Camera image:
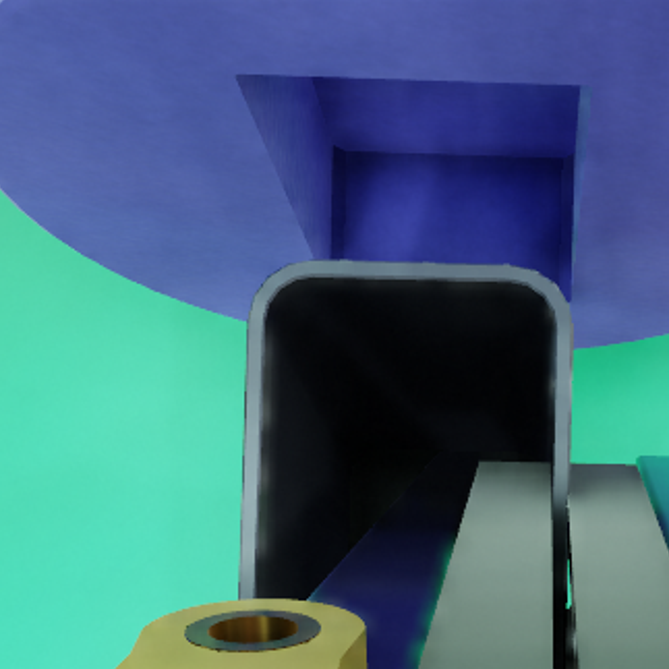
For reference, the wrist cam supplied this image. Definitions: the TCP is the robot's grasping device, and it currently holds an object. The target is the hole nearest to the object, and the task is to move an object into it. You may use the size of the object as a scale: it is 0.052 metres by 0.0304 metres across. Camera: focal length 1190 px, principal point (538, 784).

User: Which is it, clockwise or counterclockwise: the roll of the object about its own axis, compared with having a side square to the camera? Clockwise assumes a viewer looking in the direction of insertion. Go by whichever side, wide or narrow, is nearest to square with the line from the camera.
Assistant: Counterclockwise
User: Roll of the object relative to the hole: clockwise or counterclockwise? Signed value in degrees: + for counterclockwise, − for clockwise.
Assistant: 0
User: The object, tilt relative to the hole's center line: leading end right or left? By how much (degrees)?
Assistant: 0 degrees
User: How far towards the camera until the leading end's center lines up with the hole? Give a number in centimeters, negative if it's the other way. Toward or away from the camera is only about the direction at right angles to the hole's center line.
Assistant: 0.0
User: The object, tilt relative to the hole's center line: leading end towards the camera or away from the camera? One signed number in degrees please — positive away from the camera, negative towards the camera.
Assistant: 4
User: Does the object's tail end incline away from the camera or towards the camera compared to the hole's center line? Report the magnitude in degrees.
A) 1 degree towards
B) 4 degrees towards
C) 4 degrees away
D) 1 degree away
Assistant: B
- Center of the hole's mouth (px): (435, 213)
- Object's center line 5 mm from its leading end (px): (433, 410)
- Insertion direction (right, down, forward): [0.03, -1.00, -0.03]
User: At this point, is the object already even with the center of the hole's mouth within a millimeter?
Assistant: No
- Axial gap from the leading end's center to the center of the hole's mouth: 1.7 cm
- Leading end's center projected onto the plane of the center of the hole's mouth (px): (438, 215)
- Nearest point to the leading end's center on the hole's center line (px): (432, 366)
